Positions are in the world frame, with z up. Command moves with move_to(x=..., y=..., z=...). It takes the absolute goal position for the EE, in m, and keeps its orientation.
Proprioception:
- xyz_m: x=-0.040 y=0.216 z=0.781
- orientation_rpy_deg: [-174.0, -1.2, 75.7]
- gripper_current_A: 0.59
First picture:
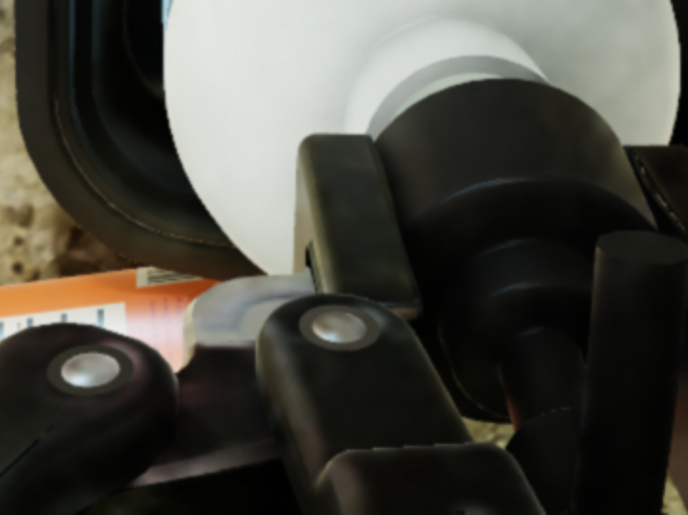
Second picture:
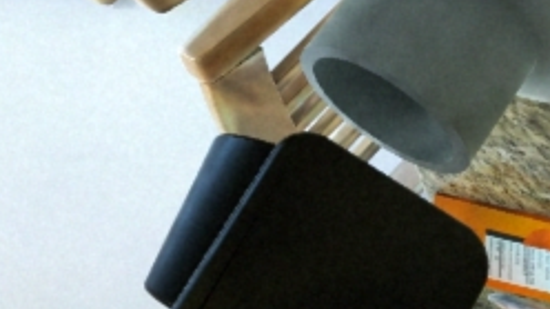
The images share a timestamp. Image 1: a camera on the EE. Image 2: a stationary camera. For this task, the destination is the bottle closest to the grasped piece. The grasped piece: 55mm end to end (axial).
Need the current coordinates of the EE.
x=-0.040 y=0.216 z=0.781

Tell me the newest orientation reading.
[-174.0, -1.2, 75.7]

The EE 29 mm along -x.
move_to(x=-0.069, y=0.216, z=0.781)
